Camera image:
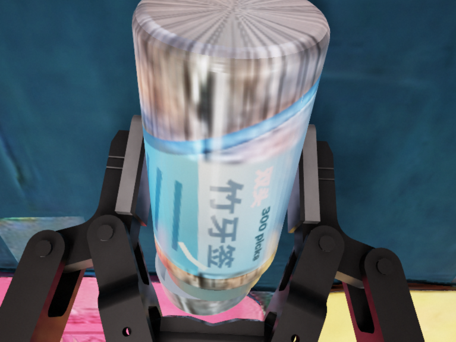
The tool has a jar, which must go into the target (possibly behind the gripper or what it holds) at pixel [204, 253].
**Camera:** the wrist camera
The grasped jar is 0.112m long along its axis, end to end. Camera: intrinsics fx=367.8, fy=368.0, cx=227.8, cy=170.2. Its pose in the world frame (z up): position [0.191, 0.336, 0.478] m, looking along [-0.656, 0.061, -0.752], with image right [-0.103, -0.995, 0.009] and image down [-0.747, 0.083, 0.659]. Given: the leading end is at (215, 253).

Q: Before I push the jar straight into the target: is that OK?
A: Not yet. Tilt the jar's back end 9 deg to the left and 5 deg away from the viewer, pivoting on its leading end. Move the jar 5 mm to the left and 10 mm away from the viewer. Then slide it straight in.
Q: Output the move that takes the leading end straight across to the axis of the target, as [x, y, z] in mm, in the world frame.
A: [0.0, 7.1, -8.7]
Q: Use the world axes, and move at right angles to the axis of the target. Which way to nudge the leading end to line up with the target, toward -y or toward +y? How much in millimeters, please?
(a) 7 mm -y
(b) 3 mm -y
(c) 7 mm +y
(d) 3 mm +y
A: c
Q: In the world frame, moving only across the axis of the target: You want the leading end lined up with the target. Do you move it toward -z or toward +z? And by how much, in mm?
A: -z, 9 mm
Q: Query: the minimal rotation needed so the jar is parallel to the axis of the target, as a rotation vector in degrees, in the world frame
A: [0, 3, 10]
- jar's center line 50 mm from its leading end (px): (220, 178)
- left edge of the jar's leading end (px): (164, 261)
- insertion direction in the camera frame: [0.10, 0.75, 0.66]
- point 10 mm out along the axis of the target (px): (201, 241)
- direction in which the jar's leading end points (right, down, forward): [-0.06, 0.71, 0.70]
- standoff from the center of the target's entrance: 11 mm
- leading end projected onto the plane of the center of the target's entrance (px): (218, 267)
